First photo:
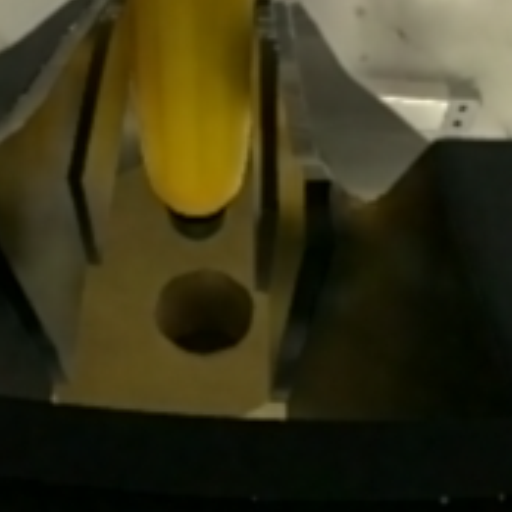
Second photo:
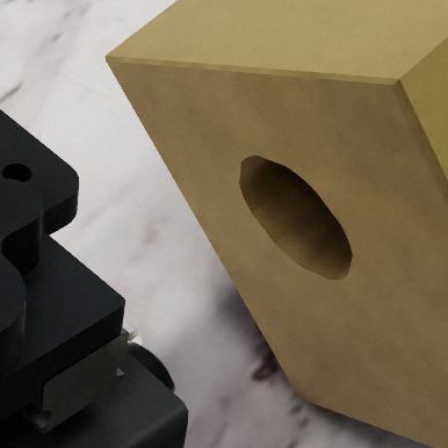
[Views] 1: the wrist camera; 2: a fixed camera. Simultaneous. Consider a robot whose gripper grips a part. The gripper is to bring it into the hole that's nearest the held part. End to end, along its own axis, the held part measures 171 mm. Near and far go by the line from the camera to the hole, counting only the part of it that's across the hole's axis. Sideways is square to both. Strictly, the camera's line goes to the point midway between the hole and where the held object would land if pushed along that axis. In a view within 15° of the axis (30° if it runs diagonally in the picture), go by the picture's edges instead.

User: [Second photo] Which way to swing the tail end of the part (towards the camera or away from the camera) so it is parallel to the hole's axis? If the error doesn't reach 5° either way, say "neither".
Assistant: neither

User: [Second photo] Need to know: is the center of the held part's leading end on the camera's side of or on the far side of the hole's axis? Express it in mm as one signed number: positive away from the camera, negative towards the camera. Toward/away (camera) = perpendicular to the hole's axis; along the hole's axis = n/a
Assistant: 2.5

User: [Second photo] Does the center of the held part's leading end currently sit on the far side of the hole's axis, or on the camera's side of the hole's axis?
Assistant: far side

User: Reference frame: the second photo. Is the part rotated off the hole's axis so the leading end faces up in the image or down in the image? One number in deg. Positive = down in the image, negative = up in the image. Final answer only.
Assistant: -0.6
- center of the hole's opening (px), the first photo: [204, 310]
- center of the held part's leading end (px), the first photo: [198, 225]
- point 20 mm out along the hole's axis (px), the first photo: [202, 264]
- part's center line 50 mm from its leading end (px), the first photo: [192, 44]
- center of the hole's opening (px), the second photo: [294, 218]
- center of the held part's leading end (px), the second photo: [156, 363]
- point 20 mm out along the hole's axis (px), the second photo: [197, 304]
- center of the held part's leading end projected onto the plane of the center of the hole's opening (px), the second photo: [299, 234]
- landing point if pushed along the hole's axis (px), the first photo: [201, 298]
